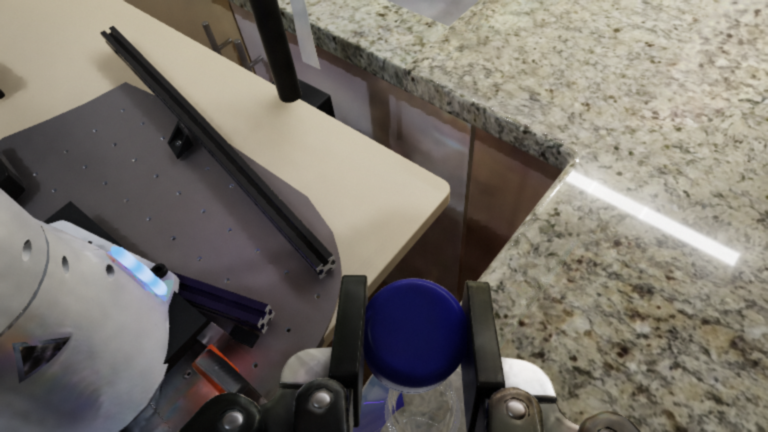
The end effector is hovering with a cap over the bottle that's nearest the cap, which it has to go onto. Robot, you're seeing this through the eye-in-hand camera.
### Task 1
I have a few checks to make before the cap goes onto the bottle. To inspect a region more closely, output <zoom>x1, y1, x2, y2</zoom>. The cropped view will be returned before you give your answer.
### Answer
<zoom>310, 232, 510, 432</zoom>
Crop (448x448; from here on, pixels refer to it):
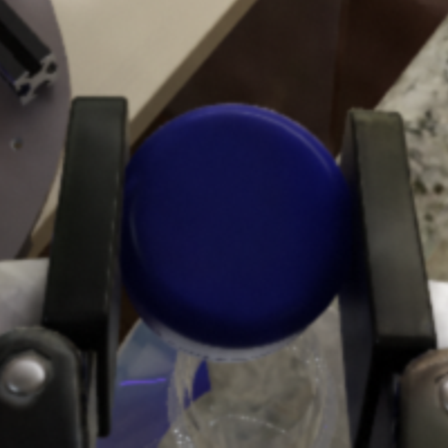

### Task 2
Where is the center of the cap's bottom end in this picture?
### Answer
[226, 249]

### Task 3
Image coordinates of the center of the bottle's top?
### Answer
[250, 372]

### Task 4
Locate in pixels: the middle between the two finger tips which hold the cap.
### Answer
[231, 154]

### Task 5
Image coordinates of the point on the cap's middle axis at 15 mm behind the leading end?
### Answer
[232, 227]

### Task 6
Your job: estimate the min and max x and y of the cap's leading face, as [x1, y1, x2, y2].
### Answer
[118, 145, 332, 363]

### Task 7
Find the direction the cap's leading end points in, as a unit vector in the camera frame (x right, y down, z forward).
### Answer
[0.00, 0.42, 0.91]

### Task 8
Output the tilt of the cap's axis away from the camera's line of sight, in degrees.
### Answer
11

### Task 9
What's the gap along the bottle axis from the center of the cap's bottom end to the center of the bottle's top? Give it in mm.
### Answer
Hard to tell from nearly end-on: roughly 34 to 54 mm. A side view would help.

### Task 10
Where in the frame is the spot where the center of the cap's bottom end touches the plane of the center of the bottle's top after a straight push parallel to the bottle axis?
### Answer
[235, 332]

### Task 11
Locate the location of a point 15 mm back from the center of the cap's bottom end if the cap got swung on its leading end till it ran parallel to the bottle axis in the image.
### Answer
[221, 209]

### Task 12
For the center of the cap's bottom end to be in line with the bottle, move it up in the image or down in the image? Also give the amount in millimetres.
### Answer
6 mm down

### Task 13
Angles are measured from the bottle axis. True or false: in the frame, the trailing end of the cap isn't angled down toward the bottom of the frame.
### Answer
False
